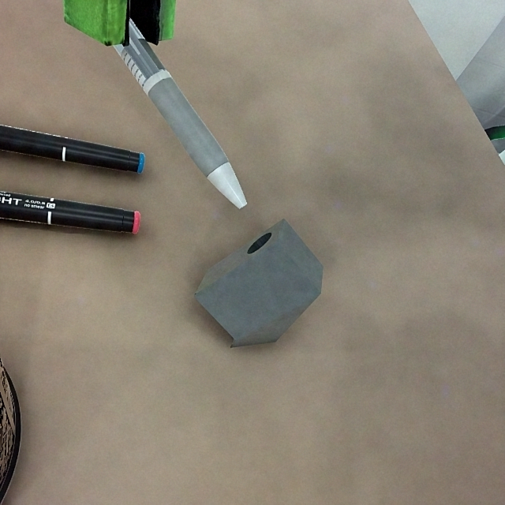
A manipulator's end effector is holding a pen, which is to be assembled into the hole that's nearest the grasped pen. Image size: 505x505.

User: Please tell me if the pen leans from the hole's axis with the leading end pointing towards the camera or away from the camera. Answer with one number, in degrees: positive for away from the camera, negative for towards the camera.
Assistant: -13.6

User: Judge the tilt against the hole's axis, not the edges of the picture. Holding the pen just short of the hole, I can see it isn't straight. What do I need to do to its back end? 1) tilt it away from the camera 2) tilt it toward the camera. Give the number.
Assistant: 2

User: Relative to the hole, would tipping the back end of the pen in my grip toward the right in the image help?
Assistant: No

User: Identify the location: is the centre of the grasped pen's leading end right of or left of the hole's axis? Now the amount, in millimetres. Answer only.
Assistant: Right, 4.1 mm

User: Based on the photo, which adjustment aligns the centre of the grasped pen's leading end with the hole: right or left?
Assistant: Left
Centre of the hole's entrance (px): [259, 243]
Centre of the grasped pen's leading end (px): [243, 206]
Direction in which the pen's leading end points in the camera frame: [0.57, 0.82, 0.04]
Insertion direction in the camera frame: [0.63, 0.73, 0.27]
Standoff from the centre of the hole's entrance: 13.6 mm
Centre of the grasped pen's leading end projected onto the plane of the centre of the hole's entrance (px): [267, 234]
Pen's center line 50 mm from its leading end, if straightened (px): [144, 89]
